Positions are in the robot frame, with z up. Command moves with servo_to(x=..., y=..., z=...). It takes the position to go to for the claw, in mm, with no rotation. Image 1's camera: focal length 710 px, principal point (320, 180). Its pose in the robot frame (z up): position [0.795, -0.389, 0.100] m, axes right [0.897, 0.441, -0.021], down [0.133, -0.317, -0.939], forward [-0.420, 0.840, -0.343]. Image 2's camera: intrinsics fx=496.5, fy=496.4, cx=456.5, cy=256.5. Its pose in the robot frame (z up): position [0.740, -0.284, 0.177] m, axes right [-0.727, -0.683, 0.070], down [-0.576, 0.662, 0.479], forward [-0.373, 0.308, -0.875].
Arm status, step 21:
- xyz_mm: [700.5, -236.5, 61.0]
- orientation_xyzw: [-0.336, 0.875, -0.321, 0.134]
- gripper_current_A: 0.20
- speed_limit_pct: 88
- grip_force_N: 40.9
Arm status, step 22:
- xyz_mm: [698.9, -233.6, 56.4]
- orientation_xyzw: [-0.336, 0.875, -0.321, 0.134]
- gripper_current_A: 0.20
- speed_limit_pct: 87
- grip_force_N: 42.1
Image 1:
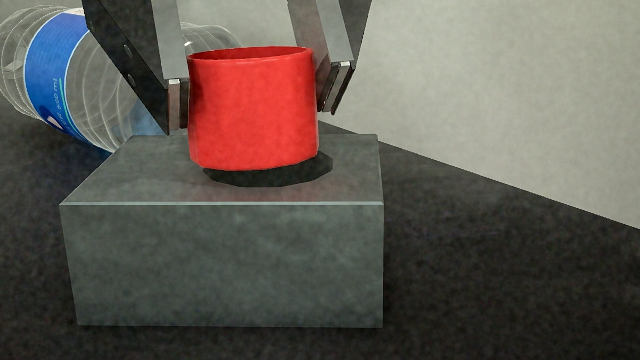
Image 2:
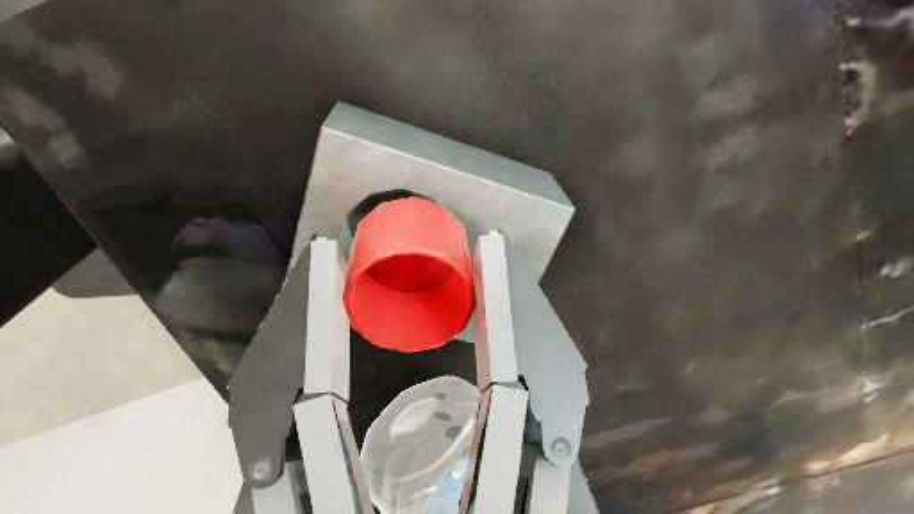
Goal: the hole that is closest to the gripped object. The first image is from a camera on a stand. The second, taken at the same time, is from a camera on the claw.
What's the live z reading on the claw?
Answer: 56.4
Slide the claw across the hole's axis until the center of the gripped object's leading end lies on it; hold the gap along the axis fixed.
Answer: servo_to(x=701.5, y=-230.9, z=56.4)
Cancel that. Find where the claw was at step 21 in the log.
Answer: [700.5, -236.5, 61.0]
